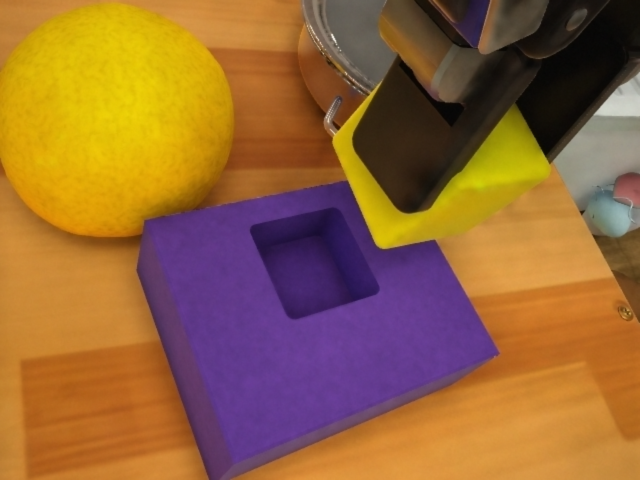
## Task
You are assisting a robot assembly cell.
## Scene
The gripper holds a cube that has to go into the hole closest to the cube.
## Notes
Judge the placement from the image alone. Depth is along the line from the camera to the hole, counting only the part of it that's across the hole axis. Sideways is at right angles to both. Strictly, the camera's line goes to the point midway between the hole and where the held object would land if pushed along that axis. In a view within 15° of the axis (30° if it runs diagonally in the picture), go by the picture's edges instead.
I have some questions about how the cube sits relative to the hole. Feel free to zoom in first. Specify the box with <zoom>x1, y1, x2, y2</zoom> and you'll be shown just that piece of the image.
<zoom>200, 150, 520, 470</zoom>
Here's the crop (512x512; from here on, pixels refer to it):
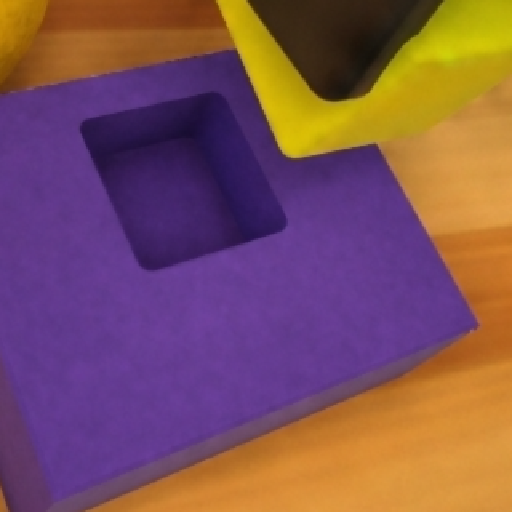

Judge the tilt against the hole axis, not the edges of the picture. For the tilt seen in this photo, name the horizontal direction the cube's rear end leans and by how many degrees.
Right, 10°
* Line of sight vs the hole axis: 35°
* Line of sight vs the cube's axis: 49°
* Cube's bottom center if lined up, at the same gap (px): (268, 47)

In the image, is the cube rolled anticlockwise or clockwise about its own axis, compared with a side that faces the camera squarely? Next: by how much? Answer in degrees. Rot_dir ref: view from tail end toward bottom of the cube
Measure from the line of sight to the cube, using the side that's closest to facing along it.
Clockwise, 24°
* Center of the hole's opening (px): (184, 175)
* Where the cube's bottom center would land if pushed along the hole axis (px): (225, 186)
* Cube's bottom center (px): (316, 62)
